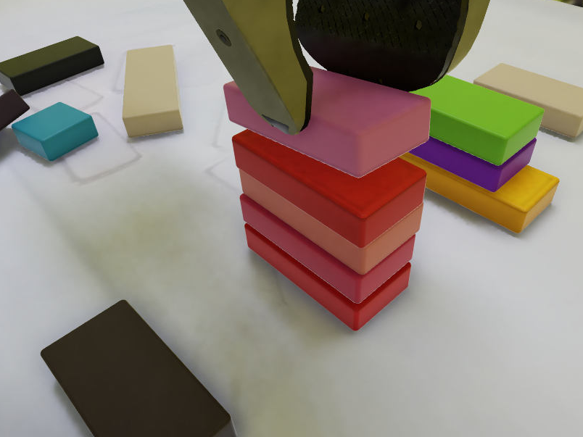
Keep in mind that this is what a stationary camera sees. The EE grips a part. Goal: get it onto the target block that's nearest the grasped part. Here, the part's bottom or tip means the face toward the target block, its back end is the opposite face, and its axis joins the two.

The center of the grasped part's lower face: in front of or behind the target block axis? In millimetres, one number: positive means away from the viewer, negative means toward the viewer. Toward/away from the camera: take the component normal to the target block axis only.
0.3
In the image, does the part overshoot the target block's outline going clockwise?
Yes.
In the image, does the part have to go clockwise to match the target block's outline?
No.
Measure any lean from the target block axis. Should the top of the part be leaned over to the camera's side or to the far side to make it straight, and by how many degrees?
To the camera's side, 8 degrees.
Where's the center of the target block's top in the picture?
[323, 152]
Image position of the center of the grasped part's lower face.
[321, 130]
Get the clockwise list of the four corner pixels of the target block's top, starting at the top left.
[228, 136], [294, 103], [431, 170], [363, 219]
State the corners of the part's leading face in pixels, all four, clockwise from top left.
[227, 121], [294, 95], [431, 141], [358, 180]
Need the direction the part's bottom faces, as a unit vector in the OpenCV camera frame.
[0.09, 0.81, 0.58]
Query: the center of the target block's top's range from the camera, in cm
15.6 cm
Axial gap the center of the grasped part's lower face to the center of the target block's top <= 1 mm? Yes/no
no
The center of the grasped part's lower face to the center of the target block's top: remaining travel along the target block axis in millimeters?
7.7 mm
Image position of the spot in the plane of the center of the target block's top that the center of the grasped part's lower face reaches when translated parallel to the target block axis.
[321, 151]
